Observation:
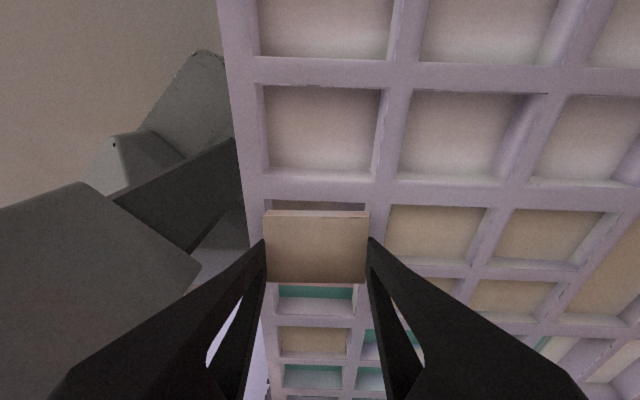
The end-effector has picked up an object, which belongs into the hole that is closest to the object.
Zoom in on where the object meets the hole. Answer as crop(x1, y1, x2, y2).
crop(240, 130, 450, 340)
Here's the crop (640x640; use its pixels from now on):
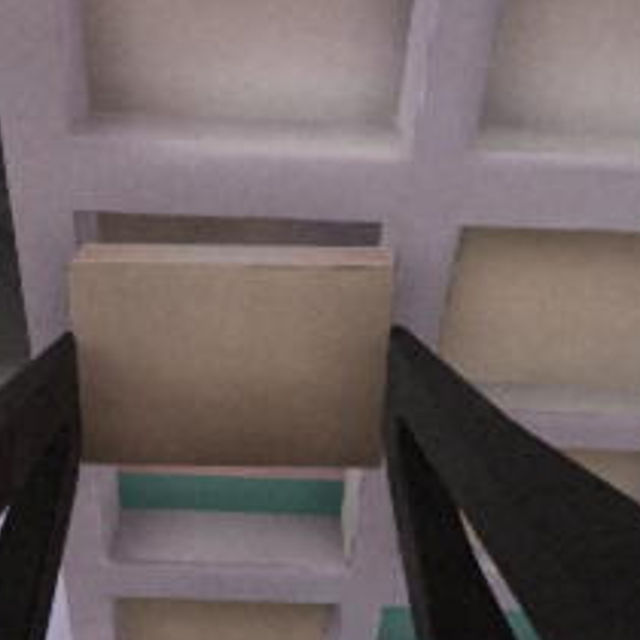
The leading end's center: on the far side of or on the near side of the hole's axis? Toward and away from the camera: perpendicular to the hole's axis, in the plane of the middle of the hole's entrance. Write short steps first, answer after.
Leading end at (233, 343), hole at (235, 315)
Gap along the axis ≈ 5.0 mm
Pushed straight in, it lands at (234, 326)
Its miss has a component of 10.8 px to the far side
Scale that way ≈ 4.39 px/mm
Offset = 10.8 / 4.39 = 2.5 mm
=> far side
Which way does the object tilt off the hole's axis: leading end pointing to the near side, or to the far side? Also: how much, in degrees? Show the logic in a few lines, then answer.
If it were straight, the object would be seen about 38° from end-on
It's seen about 27° from end-on
Its rear end leans 38 - 27 = 11° to the near side, so its leading end points to the far side
=> 11° to the far side
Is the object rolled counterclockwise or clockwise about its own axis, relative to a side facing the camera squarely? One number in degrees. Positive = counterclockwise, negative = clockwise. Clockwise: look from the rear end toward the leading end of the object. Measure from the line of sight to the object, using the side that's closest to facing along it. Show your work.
Across its leading end, its midline runs from (88, 341) to (378, 345)
Square to the camera, that would run from (88, 334) to (377, 351)
So it's rolled about 3° counterclockwise
=> 3
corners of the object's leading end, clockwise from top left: (83, 243), (384, 246), (371, 436), (94, 432)
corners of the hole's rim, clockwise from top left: (74, 211), (402, 223), (374, 406), (91, 395)
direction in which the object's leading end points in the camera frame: [0.01, -0.26, 0.97]
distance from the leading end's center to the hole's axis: 2.5 mm
